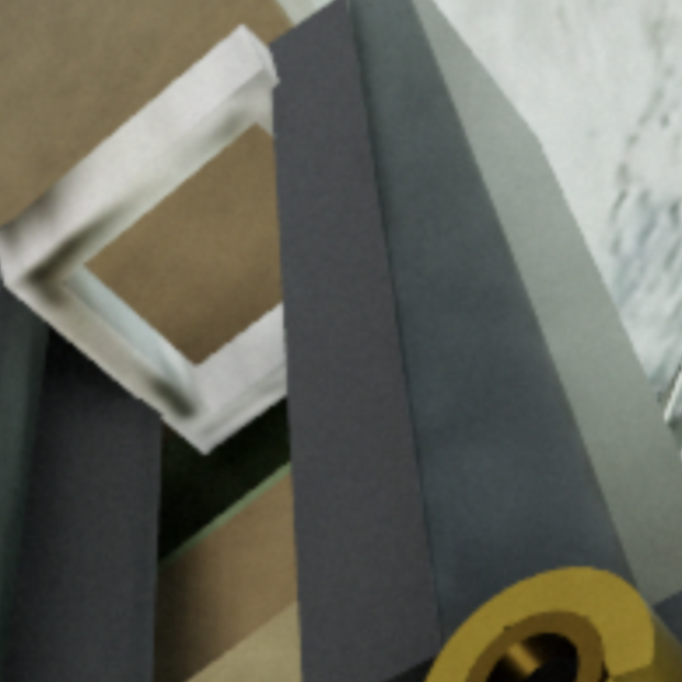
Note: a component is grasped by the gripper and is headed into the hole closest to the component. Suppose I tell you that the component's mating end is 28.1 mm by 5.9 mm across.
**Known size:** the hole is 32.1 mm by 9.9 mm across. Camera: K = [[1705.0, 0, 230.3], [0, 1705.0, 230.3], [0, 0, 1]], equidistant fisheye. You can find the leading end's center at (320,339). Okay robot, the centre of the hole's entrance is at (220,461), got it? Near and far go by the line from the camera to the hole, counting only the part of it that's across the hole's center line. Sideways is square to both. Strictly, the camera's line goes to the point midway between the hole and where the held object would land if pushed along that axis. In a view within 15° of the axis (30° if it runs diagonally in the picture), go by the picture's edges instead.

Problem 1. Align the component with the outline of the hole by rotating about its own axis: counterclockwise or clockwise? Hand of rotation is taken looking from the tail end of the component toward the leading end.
counterclockwise

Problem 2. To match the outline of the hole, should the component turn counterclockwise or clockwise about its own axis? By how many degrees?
4° counterclockwise

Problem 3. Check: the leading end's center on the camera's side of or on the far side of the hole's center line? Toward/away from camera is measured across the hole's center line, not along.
camera's side

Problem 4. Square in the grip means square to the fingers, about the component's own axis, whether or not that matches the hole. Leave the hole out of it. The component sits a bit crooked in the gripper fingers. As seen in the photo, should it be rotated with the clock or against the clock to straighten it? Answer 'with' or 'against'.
with

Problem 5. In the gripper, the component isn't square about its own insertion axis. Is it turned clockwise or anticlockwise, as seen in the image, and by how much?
anticlockwise, 6°

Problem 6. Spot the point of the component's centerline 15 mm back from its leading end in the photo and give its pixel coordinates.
(213,251)

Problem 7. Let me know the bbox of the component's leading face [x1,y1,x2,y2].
[189, 220, 461, 454]

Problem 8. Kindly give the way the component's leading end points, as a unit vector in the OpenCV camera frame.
[0.60, 0.51, 0.62]

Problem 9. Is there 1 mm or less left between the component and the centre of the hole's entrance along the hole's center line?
yes

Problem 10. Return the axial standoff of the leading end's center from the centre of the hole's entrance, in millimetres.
0.5

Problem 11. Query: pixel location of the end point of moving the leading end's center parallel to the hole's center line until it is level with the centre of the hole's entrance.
(323,341)
